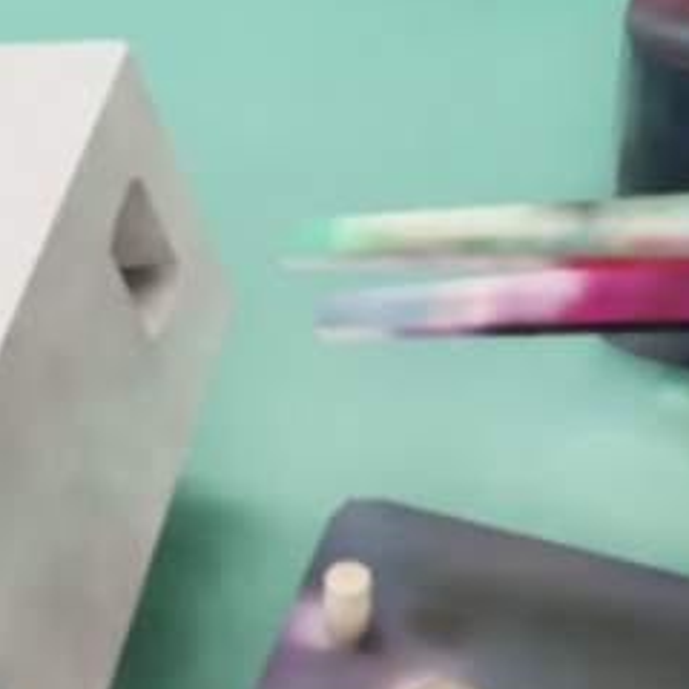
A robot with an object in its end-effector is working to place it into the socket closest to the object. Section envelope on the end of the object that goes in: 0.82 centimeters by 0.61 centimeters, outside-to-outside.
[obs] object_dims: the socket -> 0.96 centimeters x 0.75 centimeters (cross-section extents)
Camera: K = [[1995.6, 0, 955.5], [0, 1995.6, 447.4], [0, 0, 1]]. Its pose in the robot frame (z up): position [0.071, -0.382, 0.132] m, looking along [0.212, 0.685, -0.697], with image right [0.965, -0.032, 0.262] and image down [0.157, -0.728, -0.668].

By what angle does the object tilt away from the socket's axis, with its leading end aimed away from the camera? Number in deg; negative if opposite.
1

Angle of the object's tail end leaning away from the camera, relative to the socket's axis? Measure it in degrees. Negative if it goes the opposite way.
-1

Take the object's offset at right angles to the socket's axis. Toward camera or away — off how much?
4.9 mm toward the camera.

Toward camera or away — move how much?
4.9 mm away from the camera.

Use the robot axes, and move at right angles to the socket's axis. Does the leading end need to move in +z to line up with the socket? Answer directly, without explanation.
no

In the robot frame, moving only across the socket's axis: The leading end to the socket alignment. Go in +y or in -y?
+y

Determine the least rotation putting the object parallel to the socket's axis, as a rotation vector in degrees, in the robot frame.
[0, 1, 0]

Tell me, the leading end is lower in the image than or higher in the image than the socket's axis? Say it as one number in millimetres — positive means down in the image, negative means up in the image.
1.9

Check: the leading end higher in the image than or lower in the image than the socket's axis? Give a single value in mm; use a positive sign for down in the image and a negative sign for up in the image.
1.9

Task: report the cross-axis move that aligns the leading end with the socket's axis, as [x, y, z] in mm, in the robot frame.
[0.6, 5.0, -1.7]

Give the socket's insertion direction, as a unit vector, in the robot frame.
[-0.96, 0.02, -0.29]

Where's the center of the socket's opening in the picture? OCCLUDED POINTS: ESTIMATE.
(145, 258)

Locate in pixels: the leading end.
(302, 282)

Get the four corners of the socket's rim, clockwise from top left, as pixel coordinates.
(136, 166), (182, 272), (155, 348), (105, 243)

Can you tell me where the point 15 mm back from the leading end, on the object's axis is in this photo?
(531, 269)

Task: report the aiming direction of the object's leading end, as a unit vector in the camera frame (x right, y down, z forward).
[-1.00, 0.05, 0.03]

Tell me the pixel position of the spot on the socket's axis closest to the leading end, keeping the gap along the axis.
(324, 252)

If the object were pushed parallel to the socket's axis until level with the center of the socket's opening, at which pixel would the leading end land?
(116, 288)
